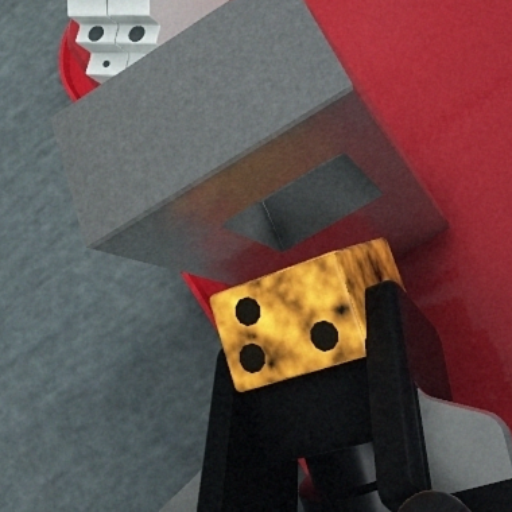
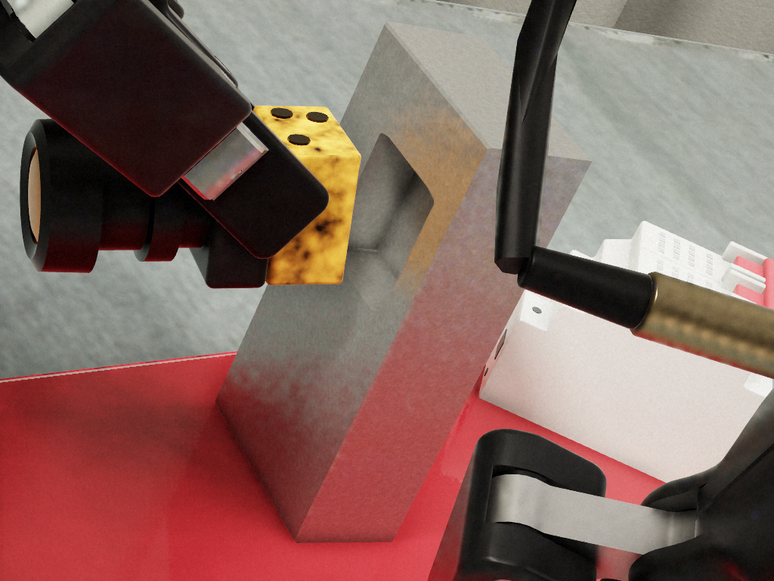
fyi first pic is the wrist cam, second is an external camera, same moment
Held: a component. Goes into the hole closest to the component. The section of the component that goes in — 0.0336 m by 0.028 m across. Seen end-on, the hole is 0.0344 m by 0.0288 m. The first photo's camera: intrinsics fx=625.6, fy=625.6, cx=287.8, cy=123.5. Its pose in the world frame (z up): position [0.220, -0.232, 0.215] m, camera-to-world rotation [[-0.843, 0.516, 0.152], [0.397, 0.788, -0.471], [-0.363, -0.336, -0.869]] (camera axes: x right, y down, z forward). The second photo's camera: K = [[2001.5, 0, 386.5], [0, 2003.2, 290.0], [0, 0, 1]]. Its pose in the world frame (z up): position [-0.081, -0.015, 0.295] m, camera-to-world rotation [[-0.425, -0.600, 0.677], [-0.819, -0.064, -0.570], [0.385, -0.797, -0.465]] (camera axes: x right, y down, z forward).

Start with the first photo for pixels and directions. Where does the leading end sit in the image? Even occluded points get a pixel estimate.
(303, 264)

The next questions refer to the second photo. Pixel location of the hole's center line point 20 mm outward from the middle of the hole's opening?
(308, 216)

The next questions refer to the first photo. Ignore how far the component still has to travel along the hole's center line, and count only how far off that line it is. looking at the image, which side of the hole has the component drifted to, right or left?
left

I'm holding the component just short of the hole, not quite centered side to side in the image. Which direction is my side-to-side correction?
Rightward.

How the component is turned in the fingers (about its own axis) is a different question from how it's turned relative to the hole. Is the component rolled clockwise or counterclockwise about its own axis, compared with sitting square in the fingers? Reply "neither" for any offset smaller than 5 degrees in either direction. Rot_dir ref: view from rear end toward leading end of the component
neither

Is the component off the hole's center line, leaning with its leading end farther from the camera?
No

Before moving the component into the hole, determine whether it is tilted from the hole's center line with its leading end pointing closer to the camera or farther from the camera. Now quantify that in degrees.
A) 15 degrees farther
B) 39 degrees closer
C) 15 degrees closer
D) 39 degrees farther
C

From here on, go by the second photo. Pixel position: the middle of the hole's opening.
(379, 223)

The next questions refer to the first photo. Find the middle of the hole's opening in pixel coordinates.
(309, 208)

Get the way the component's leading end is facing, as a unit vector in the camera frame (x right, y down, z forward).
[-0.32, -0.92, 0.24]

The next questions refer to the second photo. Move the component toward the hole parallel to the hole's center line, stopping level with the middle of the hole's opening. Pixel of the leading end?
(375, 198)

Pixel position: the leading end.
(335, 194)

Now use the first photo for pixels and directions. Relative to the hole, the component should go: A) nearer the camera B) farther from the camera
B

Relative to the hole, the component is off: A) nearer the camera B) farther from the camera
A

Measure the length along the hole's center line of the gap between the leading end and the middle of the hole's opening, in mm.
11.1 mm

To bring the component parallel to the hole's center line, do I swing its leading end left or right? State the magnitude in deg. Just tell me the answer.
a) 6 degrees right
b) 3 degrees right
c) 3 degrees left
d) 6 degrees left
d

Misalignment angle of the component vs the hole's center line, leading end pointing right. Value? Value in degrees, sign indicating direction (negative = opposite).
6

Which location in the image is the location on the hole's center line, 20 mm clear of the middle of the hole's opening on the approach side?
(349, 292)

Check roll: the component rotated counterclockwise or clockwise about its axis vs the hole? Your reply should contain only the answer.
Counterclockwise

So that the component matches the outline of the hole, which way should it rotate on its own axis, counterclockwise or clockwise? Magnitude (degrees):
Clockwise, 9 degrees

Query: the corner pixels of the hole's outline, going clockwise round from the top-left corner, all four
(217, 225), (343, 150), (384, 194), (282, 252)

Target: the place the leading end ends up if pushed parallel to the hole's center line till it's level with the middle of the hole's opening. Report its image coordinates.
(281, 217)

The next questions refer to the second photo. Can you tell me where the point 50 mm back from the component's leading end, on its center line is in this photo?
(122, 194)

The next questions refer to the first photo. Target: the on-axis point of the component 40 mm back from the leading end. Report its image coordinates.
(371, 467)
